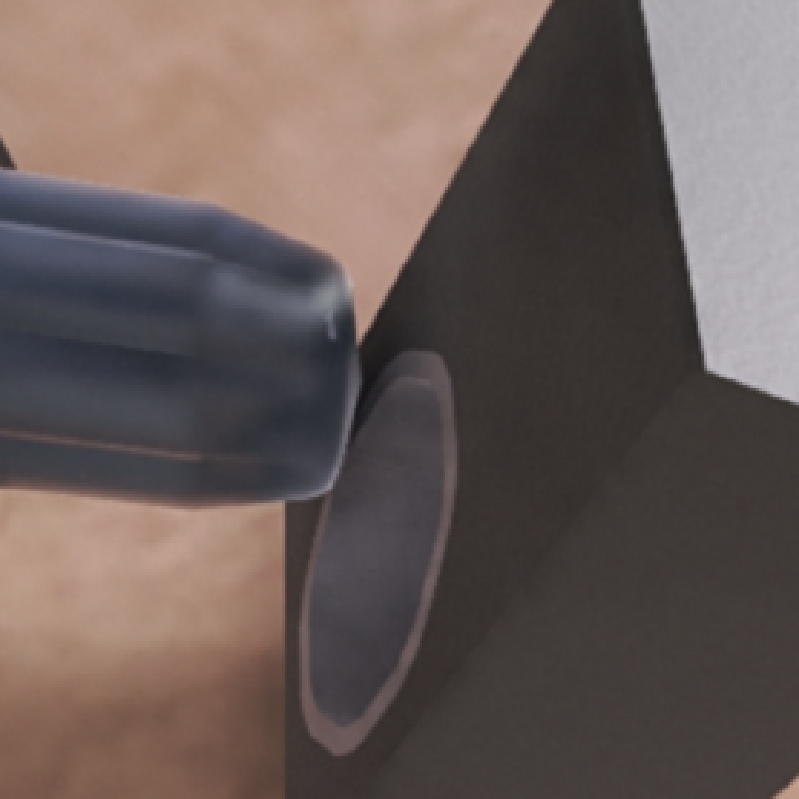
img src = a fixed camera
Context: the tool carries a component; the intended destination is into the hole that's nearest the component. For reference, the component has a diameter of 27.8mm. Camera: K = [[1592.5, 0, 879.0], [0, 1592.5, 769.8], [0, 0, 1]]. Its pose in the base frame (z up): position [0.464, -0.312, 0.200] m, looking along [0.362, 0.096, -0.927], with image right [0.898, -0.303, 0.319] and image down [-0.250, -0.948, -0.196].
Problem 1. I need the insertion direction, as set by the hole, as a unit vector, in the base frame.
[0.88, -0.34, -0.33]
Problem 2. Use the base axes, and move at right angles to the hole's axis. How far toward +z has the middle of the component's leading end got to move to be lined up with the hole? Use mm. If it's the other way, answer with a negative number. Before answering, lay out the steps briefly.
Move toward the bottom of the picture ≈ 15.0 mm, along [-0.45, -0.82, -0.36]
Move further from the camera ≈ -8.8 mm, along [-0.14, 0.47, -0.87]
z: 15.0 × -0.36 + -8.8 × -0.87 = 2.3 mm
Answer: +2.3
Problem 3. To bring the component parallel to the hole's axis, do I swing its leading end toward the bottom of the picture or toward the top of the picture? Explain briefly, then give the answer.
Leading end at (361,382)
20 mm back along its center line: (132,350)
If it were straight, that would be at (140,313)
The difference has a component of 36.2 px toward the bottom of the picture
At about 11.21 px/mm, that's 36.2 / 11.21 = 3.2 mm
Its rear end leans asin(3.2 / 20) = 9° that way, so its leading end points toward the top of the picture
Answer: down
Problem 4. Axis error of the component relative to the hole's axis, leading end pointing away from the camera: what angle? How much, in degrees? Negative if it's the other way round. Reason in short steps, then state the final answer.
If it were straight, the component would be seen about 74° from end-on
It's seen about 87° from end-on
Its rear end leans 87 - 74 = 13° further from the camera, so its leading end points nearer to the camera
Answer: -13
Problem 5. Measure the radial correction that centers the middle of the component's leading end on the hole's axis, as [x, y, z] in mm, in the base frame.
[-5.5, -16.3, 2.3]
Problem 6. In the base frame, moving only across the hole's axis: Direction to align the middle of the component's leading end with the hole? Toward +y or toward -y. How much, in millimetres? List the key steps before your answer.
Move toward the bottom of the picture ≈ 15.0 mm, along [-0.45, -0.82, -0.36]
Move further from the camera ≈ -8.8 mm, along [-0.14, 0.47, -0.87]
y: 15.0 × -0.82 + -8.8 × 0.47 = -16.4 mm
Answer: -y, 16.4 mm
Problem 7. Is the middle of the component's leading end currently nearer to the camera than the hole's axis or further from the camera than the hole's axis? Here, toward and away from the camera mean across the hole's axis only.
further
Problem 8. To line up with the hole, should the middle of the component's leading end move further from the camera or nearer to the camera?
nearer
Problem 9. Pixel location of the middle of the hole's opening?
(371,550)
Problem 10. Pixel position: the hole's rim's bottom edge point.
(328,723)
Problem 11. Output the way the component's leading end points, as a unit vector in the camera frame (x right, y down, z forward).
[0.93, 0.06, 0.37]
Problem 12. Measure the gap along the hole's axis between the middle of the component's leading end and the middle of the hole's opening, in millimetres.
2.0 mm
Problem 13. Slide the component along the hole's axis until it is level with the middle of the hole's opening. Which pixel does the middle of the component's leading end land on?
(381,389)
